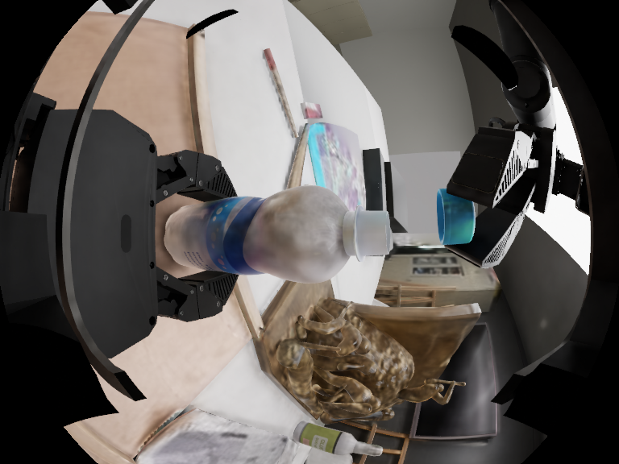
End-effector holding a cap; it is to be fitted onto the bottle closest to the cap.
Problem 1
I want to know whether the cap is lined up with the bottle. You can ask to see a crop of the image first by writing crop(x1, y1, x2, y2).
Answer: crop(370, 150, 500, 280)
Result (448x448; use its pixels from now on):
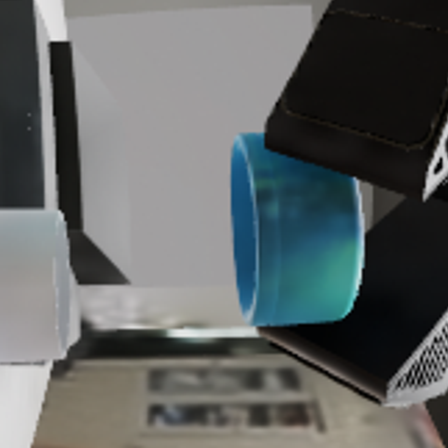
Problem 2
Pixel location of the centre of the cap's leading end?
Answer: (243, 229)
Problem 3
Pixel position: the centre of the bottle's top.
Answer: (63, 284)
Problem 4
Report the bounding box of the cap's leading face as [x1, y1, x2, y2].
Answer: [230, 133, 258, 326]
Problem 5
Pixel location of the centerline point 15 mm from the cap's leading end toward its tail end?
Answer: (328, 226)
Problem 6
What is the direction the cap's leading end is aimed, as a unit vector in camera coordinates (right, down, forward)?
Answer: [-0.89, 0.04, 0.45]
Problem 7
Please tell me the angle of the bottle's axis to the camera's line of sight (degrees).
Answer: 84°
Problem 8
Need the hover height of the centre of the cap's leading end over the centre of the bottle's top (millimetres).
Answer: 30.5 mm
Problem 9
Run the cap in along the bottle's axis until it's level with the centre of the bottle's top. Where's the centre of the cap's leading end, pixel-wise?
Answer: (62, 235)
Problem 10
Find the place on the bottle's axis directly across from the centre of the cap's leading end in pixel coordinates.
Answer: (244, 281)
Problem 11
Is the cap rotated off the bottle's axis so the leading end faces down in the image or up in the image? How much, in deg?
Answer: Down, 1°
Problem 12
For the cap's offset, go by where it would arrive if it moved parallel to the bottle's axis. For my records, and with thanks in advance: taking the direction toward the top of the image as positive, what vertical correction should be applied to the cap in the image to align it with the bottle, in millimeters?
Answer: -8.2 mm
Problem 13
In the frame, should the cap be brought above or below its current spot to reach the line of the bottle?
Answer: Below
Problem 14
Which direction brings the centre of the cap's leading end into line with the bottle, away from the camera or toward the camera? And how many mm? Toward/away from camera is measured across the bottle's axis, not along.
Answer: Hard to tell from this view: somewhere between 14.0 mm toward and 5.0 mm away. I'd look again from closer, or from another side.
